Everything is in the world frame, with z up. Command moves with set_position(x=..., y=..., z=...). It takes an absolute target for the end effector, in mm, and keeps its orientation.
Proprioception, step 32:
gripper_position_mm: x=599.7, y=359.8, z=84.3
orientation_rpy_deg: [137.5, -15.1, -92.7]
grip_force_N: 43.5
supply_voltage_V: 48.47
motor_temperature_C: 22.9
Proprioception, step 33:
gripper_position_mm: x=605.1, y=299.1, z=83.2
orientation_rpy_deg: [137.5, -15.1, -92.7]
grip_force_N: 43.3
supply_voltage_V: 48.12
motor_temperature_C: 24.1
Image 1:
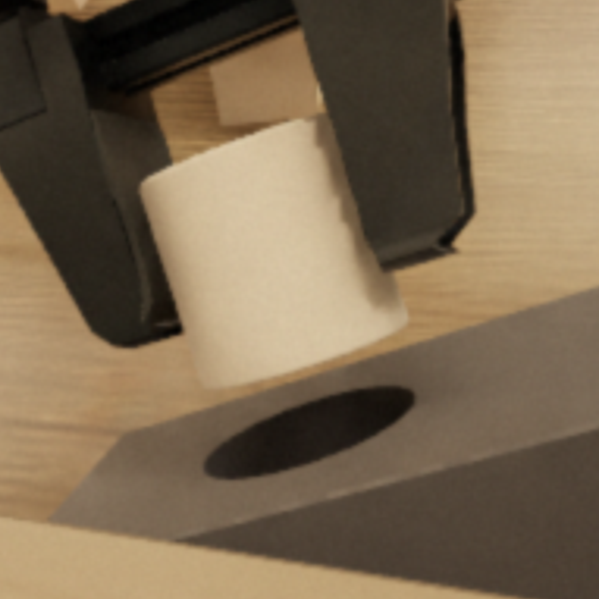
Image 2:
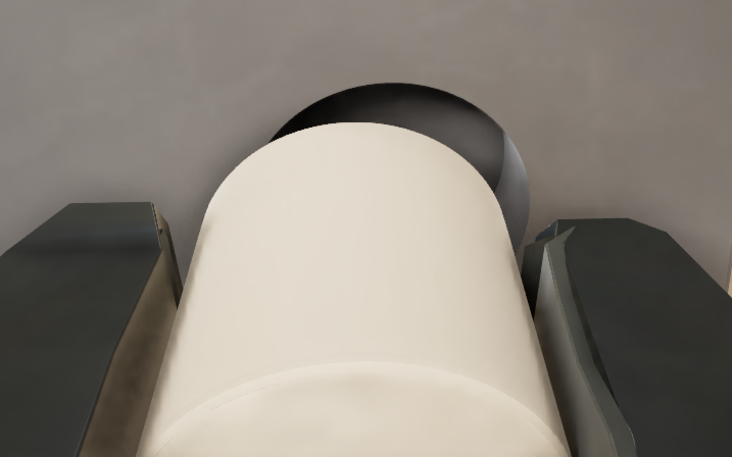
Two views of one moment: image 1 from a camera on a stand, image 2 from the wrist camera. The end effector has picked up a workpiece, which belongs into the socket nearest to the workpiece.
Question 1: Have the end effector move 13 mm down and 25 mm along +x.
set_position(x=630.1, y=299.1, z=70.2)
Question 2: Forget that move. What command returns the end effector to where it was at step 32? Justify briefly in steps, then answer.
Now at x=605.1, y=299.1, z=83.2
Move by x=-5.4, y=60.7, z=1.1
x: 605.1 - 5.4 = 599.7
y: 299.1 + 60.7 = 359.8
z: 83.2 + 1.1 = 84.3
Final answer: set_position(x=599.7, y=359.8, z=84.3)
